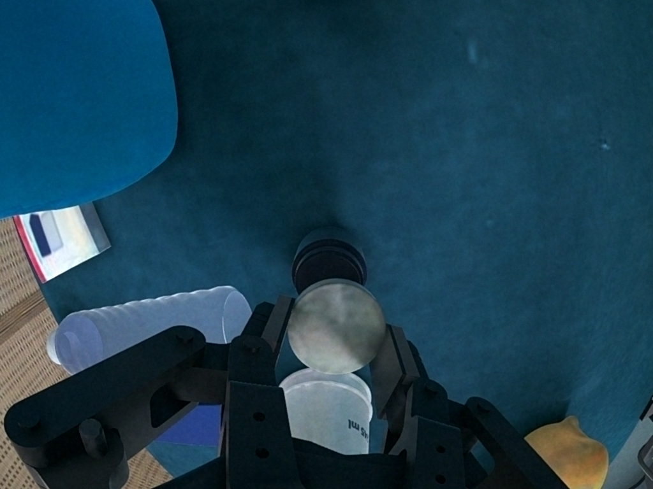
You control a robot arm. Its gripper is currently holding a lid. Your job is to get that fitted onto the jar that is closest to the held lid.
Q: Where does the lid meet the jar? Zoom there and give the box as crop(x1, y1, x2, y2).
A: crop(220, 210, 430, 420)
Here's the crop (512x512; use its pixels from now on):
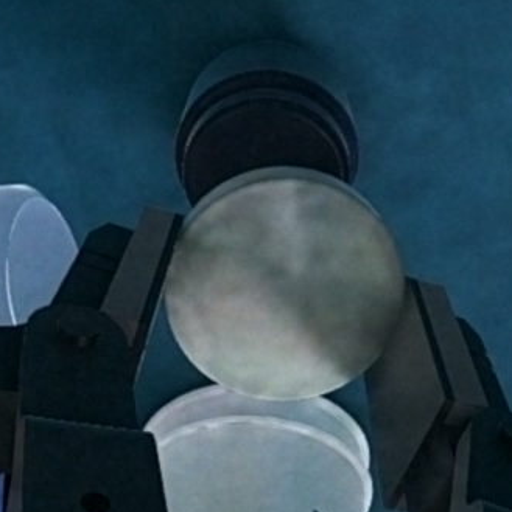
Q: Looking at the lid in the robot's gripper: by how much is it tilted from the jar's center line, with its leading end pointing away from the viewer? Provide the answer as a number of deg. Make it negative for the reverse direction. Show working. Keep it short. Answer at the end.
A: If it were straight, the lid would be seen about 34° from end-on
It's seen about 19° from end-on
Its back end leans 34 - 19 = 15° toward the viewer, so its leading end points away from the viewer
=> 15
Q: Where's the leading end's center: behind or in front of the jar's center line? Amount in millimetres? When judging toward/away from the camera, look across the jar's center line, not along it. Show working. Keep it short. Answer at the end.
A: Leading end at (282, 275), jar at (266, 181)
Gap along the axis ≈ 26.0 mm
Pushed straight on, it lands at (282, 205)
Its miss has a component of 24.7 px away from the viewer
Scale that way ≈ 4.3 px/mm
Offset = 24.7 / 4.3 = 5.7 mm
=> 5.7 mm behind
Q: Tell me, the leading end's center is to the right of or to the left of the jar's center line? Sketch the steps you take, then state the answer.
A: Leading end at (282, 275), jar at (266, 181)
Gap along the axis ≈ 26.0 mm
Pushed straight on, it lands at (282, 205)
Its miss has a component of 16.2 px to the right
Scale that way ≈ 4.89 px/mm
Offset = 16.2 / 4.89 = 3.3 mm
=> right
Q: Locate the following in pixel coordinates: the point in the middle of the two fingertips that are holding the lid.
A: (278, 308)
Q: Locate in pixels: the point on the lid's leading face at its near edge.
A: (282, 165)
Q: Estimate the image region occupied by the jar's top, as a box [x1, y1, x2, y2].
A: [182, 102, 350, 252]
